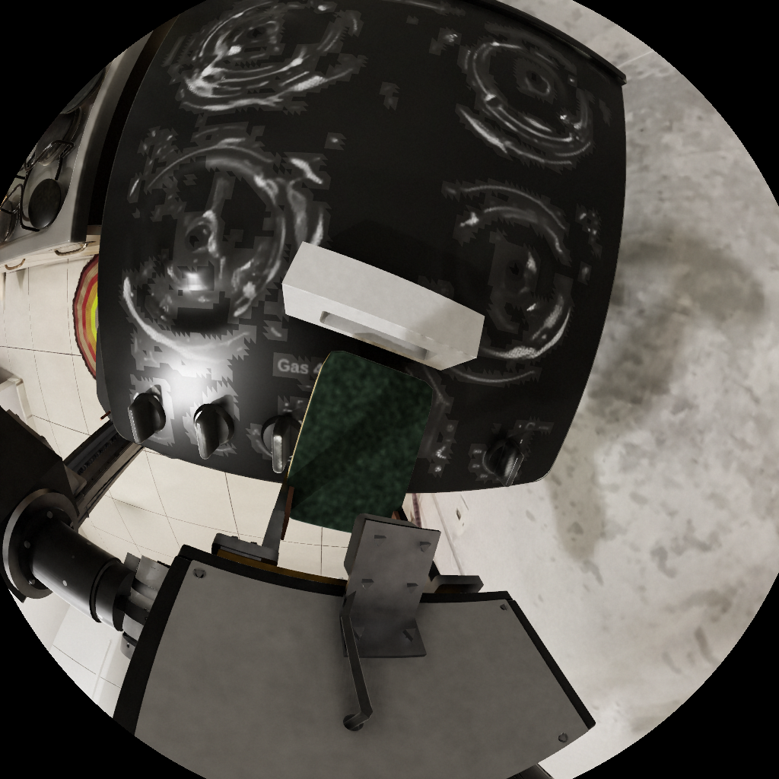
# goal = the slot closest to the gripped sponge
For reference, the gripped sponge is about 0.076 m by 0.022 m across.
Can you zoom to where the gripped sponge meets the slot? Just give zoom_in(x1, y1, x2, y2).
zoom_in(220, 260, 540, 580)
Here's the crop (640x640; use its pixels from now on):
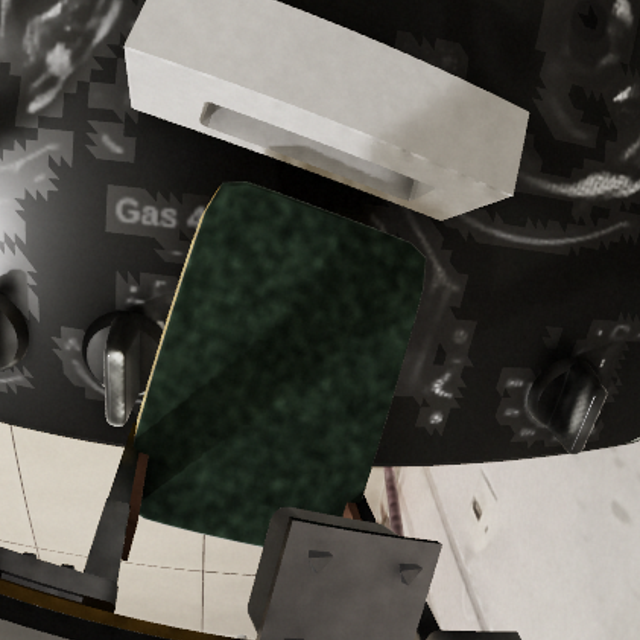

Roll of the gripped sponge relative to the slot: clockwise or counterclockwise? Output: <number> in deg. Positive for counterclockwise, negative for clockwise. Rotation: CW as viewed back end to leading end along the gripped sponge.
-1

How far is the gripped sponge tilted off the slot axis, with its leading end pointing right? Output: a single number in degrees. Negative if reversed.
0

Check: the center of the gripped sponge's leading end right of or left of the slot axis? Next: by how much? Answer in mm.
right, 8 mm

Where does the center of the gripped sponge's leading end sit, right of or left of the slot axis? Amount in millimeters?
right, 8 mm

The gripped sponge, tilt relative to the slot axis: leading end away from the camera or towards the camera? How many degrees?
towards, 1°

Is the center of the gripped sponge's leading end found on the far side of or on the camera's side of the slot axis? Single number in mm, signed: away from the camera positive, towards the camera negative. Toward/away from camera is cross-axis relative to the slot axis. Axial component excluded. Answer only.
+13

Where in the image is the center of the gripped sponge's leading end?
(324, 214)

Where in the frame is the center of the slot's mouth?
(315, 154)

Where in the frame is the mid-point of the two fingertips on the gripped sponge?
(241, 474)

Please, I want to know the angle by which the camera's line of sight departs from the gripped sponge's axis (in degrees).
77°

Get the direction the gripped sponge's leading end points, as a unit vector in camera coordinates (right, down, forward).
[0.28, -0.94, 0.17]

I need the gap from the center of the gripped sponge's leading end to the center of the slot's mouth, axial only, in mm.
15 mm

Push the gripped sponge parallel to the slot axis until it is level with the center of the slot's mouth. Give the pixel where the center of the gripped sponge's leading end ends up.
(336, 174)

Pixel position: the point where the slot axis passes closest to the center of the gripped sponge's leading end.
(301, 197)
